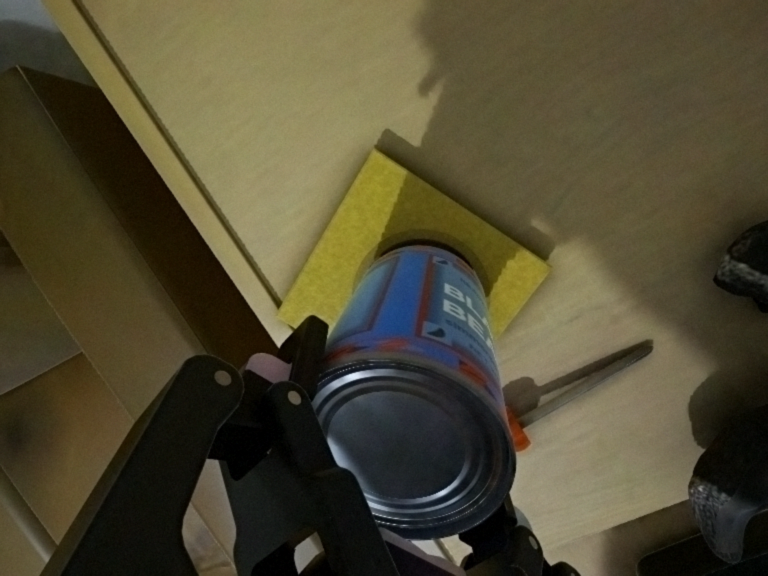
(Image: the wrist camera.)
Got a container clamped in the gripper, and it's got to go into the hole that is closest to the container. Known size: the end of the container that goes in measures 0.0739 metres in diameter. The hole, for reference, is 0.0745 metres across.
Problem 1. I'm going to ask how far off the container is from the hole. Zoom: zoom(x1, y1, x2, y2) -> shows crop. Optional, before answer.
zoom(160, 90, 550, 480)
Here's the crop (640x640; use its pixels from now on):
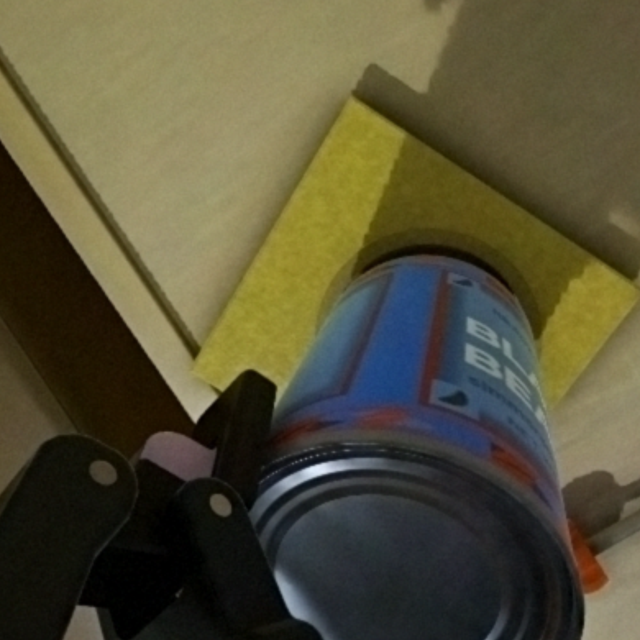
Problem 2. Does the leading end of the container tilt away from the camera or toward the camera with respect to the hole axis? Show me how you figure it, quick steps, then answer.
Leading end at (426, 355)
50 mm back along its center line: (413, 431)
If it were straight, that would be at (428, 406)
The difference has a component of 25.2 px away from the camera
At about 3.35 px/mm, that's 25.2 / 3.35 = 7.5 mm
Its tail end leans asin(7.5 / 50) = 9° that way, so its leading end points toward the camera
Answer: toward
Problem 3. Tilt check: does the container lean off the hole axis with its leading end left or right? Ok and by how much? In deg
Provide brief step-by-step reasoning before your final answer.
Leading end at (426, 355)
50 mm back along its center line: (413, 431)
If it were straight, that would be at (428, 406)
The difference has a component of 15.5 px left
At about 3.59 px/mm, that's 15.5 / 3.59 = 4.3 mm
Its tail end leans asin(4.3 / 50) = 5° that way, so its leading end points right
Answer: 5° right
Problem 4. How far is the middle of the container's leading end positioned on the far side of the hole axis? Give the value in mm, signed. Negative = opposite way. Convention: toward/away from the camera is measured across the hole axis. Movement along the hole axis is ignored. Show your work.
Leading end at (426, 355), hole at (427, 341)
Gap along the axis ≈ 19.4 mm
Pushed straight in, it lands at (426, 340)
Its miss has a component of 1.0 px toward the camera
Scale that way ≈ 2.53 px/mm
Offset = 1.0 / 2.53 = 0.4 mm
Answer: -0.4
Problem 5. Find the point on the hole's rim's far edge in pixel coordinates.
(429, 432)
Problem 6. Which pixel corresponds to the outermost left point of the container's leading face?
(325, 353)
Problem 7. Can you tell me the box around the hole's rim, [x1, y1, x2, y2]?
[330, 244, 525, 432]
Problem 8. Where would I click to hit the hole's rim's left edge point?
(330, 343)
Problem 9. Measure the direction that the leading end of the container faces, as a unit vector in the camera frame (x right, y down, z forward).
[0.16, -0.38, 0.91]
